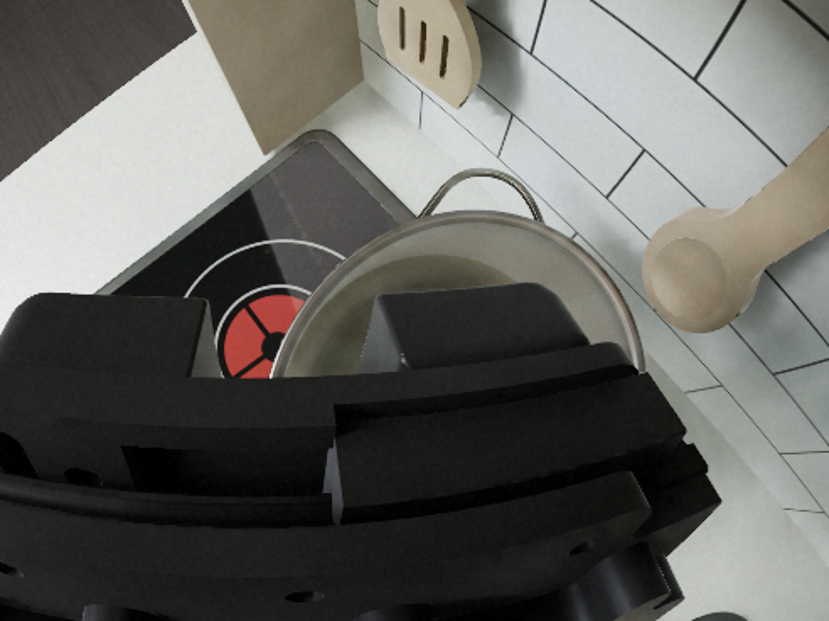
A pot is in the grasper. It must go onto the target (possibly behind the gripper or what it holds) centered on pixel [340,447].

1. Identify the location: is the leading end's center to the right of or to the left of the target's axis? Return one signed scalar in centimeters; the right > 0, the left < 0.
+3.6
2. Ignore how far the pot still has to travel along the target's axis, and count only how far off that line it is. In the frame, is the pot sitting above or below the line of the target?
Above
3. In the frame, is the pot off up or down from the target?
up
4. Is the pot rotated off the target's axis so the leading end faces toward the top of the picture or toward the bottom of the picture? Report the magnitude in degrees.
Up, 8.6°
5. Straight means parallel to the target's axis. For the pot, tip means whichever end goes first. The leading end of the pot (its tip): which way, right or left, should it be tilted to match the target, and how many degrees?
Right, 13.9°
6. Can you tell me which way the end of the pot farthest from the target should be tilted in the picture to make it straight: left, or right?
Left
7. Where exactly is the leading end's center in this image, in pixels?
[426, 400]
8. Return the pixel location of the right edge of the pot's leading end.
[539, 382]
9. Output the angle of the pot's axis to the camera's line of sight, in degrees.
18.9°
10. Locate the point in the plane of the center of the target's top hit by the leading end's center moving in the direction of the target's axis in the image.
[420, 403]
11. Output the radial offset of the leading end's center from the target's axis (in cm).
4.0 cm
